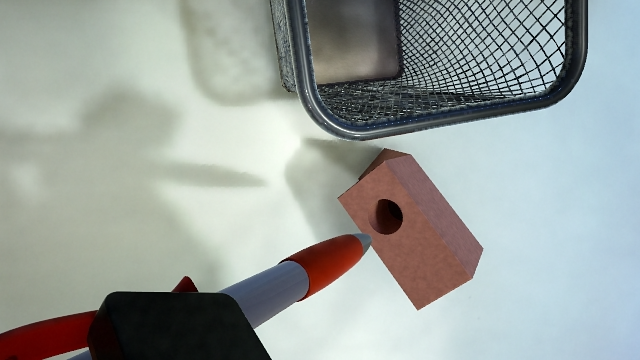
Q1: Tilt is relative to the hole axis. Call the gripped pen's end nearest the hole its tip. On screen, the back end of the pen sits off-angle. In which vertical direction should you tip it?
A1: Down

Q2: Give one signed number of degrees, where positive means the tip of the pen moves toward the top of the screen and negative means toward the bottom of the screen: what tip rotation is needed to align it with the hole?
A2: 3

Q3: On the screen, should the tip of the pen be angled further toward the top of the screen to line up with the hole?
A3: Yes

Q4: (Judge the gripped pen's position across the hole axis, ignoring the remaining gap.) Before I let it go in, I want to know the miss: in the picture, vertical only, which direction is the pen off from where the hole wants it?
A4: Down

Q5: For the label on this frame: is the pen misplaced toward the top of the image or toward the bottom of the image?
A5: Bottom

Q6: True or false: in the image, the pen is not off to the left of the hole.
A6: True

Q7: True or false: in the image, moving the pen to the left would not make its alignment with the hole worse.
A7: True
